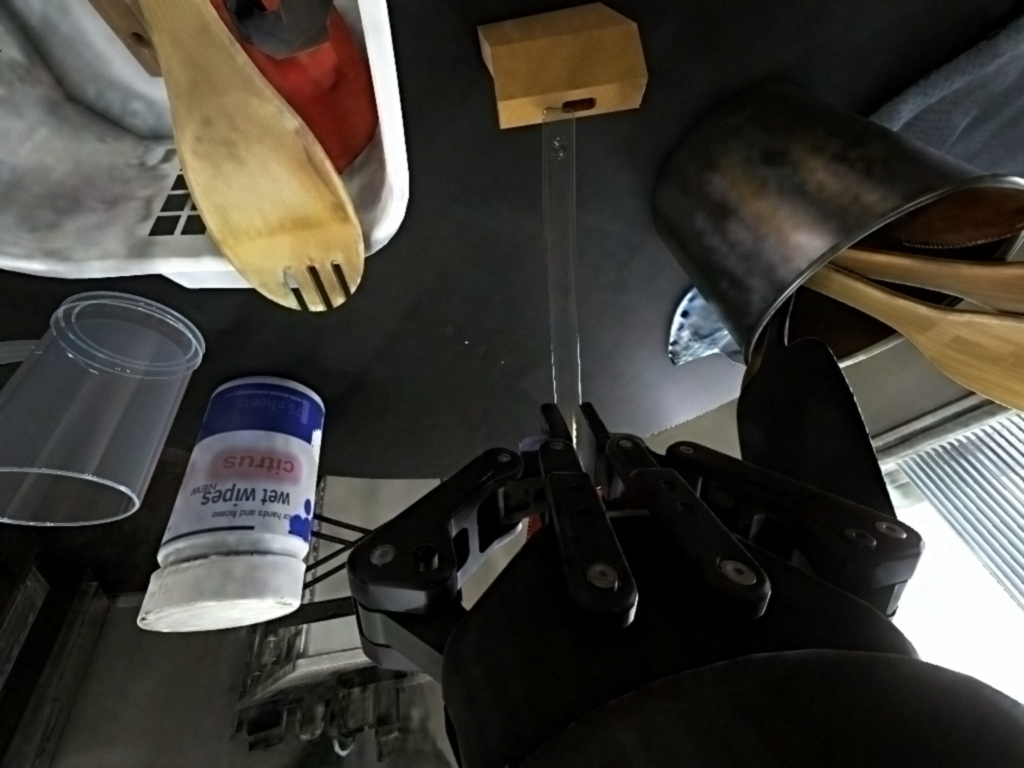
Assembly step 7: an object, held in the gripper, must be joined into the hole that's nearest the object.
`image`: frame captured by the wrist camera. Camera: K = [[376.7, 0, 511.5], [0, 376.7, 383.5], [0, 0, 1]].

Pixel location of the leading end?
(558, 110)
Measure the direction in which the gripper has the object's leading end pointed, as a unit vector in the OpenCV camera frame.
[-0.01, -0.99, 0.10]
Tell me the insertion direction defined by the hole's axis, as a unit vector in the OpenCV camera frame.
[-0.12, -0.98, 0.18]
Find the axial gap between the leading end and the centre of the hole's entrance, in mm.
1
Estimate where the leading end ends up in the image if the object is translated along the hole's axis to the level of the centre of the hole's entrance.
(558, 108)
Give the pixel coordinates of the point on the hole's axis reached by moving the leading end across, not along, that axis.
(579, 108)
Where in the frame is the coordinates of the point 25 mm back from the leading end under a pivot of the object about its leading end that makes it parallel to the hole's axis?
(565, 155)
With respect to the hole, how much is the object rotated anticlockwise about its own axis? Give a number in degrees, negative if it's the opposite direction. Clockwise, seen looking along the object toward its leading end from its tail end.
-7
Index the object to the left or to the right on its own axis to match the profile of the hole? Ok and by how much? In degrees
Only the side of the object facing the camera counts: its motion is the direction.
7 degrees left
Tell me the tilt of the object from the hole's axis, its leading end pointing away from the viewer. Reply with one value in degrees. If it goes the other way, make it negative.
-2
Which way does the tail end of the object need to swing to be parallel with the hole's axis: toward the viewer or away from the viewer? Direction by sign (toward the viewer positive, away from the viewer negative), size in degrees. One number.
+2
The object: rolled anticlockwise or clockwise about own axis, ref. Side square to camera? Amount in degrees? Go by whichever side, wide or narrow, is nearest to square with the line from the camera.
12 degrees clockwise
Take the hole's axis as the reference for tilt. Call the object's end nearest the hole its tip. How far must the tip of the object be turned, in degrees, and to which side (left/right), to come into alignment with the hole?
7 degrees, left
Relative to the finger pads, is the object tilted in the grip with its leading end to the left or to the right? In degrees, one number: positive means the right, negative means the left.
+1
